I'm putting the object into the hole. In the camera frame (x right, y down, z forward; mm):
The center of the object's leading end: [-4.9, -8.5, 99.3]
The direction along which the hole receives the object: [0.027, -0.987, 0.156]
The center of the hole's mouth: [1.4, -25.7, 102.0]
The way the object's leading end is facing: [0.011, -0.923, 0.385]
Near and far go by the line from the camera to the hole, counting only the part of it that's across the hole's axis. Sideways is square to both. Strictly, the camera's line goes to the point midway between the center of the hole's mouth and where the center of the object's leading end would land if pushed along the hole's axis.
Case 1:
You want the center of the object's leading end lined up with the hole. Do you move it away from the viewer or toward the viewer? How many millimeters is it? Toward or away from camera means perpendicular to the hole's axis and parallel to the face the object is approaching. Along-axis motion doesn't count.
0 mm

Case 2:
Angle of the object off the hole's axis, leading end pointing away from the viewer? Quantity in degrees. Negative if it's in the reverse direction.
14

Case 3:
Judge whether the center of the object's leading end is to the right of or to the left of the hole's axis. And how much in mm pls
Left, 6 mm

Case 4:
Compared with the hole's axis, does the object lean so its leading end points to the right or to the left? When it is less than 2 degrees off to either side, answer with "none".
none
